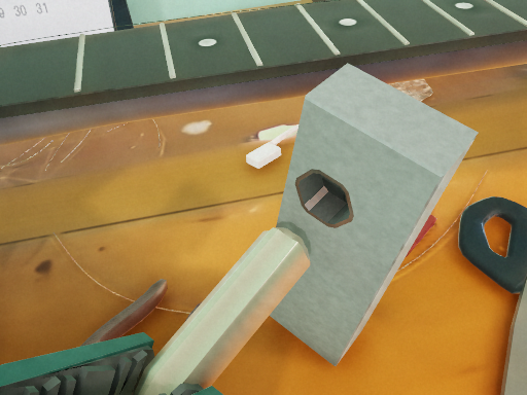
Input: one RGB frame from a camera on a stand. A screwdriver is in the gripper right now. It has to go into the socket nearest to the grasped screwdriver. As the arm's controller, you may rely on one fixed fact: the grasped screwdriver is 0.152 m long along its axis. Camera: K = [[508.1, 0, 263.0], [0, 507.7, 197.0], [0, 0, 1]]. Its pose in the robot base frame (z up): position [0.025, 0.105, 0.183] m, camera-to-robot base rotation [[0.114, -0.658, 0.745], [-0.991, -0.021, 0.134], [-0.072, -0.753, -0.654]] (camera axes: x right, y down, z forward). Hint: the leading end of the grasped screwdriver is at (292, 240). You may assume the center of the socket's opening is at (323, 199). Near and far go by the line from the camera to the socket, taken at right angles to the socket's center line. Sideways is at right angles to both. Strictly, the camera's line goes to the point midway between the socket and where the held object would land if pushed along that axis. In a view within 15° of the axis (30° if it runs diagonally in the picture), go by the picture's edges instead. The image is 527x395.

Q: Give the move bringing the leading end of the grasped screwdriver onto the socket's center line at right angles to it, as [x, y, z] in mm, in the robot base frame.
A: [-0.3, -0.4, 4.6]
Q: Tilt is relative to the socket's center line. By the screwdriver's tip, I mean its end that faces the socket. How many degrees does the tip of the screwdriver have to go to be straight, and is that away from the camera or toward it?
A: 8.8°, away from the camera
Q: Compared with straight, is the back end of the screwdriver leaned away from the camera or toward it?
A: Away from the camera
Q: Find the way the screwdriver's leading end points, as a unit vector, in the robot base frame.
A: [0.83, -0.53, 0.17]
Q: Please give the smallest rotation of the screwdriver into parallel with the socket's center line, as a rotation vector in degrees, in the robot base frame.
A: [5, 8, 1]
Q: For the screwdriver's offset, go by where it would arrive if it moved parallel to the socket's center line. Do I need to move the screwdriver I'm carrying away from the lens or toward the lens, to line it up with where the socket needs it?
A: I need to move it toward the lens.
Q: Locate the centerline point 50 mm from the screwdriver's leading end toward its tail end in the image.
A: (169, 389)
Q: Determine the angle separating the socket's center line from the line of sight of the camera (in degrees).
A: 50.9 deg
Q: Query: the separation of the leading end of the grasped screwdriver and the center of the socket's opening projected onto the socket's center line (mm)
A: 15 mm
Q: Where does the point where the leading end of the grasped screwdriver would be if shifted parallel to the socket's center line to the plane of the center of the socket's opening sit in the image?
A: (322, 210)
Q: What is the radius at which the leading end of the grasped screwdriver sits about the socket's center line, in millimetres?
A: 5 mm
